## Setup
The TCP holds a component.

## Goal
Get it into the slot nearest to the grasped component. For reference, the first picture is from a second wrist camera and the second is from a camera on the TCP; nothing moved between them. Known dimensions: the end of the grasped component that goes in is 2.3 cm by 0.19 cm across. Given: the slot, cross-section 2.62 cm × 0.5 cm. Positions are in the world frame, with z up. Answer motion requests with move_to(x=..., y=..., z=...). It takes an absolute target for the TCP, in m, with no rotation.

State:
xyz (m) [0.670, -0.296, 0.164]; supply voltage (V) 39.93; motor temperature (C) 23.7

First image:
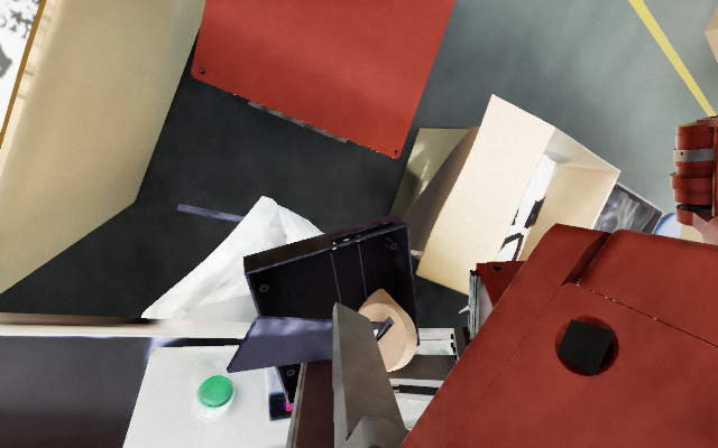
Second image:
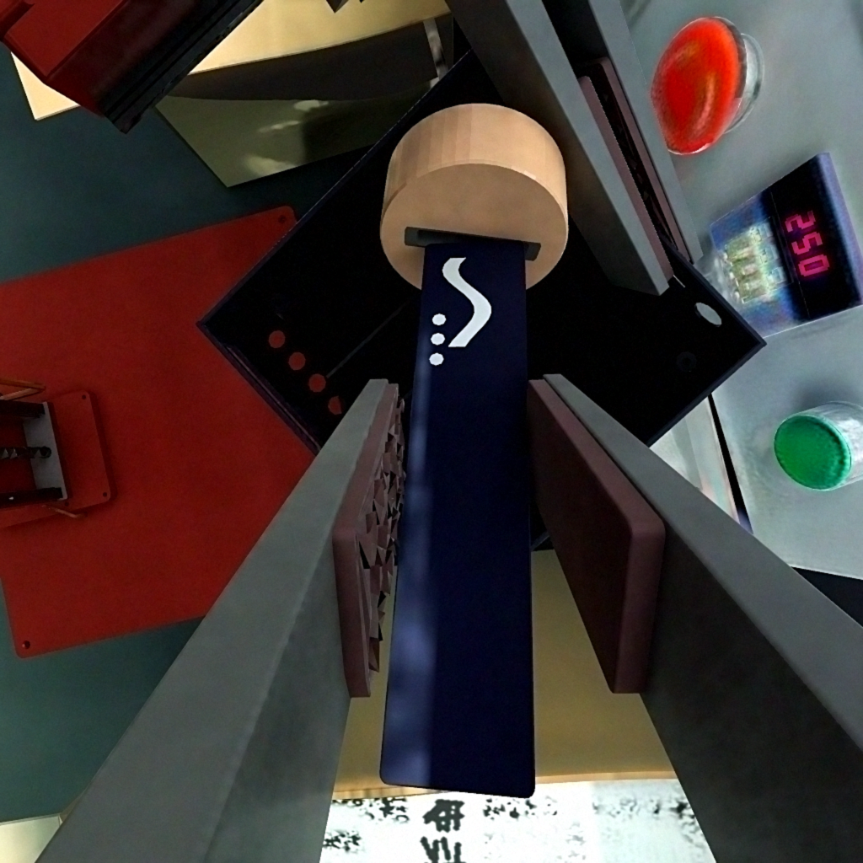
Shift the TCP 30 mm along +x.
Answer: move_to(x=0.700, y=-0.296, z=0.164)
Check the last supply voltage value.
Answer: 39.93 V
